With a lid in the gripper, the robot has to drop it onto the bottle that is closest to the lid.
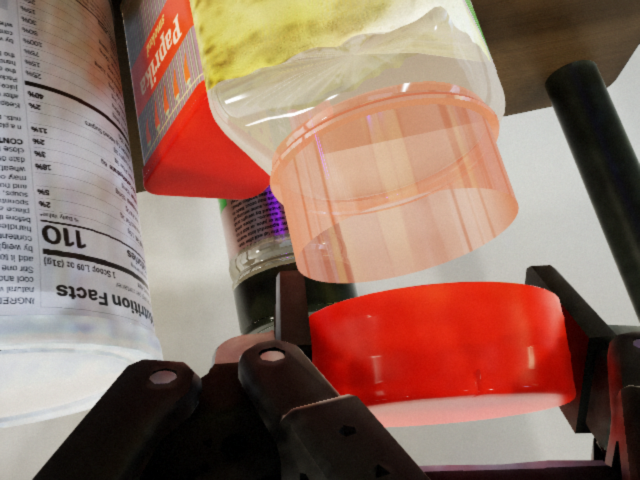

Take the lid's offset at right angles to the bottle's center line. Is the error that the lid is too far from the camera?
Yes
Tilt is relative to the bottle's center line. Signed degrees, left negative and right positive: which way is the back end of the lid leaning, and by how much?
-8.6°
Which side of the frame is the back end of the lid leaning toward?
Left
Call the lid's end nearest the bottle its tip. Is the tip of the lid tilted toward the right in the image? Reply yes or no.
yes
